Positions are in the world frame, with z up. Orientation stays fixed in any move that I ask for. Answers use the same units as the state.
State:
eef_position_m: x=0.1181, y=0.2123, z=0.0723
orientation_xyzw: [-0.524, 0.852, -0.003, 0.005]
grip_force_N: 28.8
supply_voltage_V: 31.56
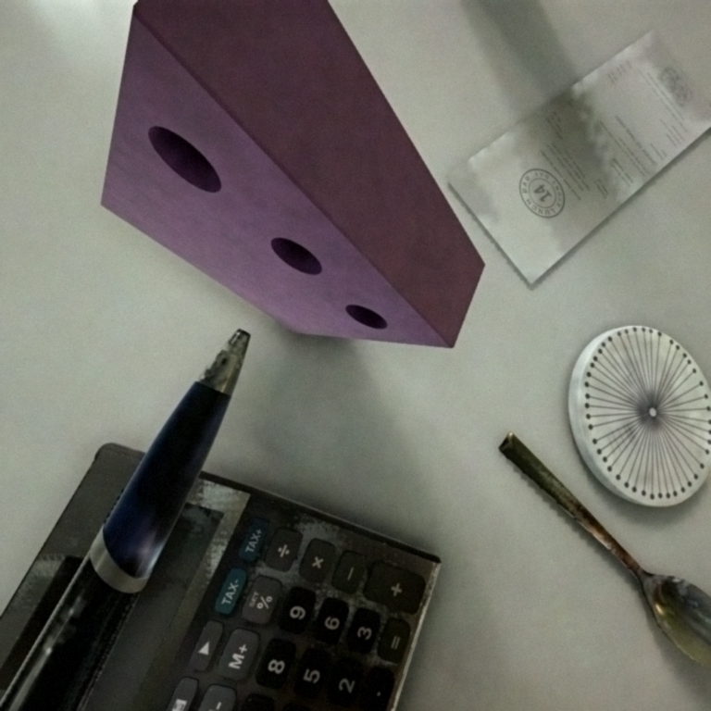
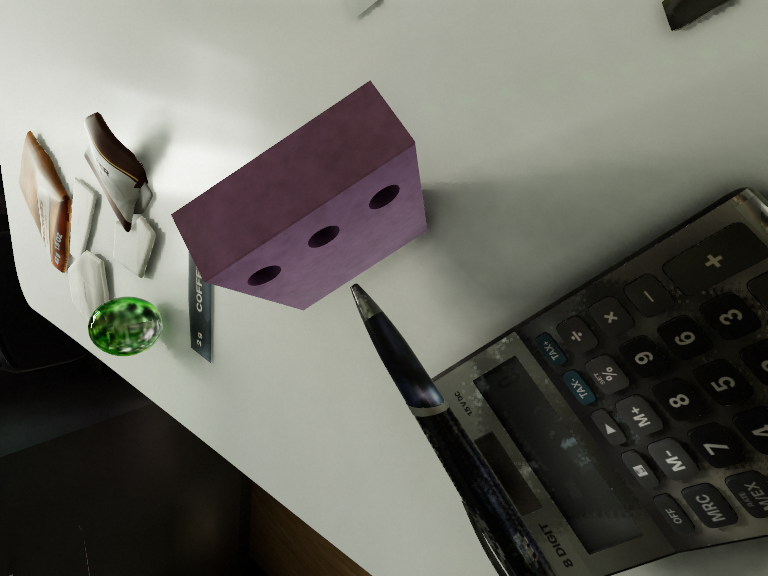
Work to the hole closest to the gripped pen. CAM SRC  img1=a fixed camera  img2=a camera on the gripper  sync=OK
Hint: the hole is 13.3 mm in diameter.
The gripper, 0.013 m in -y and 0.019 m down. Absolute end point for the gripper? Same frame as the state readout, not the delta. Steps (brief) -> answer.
Now at x=0.1181, y=0.2123, z=0.0723
Move by x=0.0000, y=-0.0130, z=-0.0190
x: 0.1181 + 0.0000 = 0.1181
y: 0.2123 - 0.0130 = 0.1993
z: 0.0723 - 0.0190 = 0.0533
Final answer: x=0.1181, y=0.1993, z=0.0533
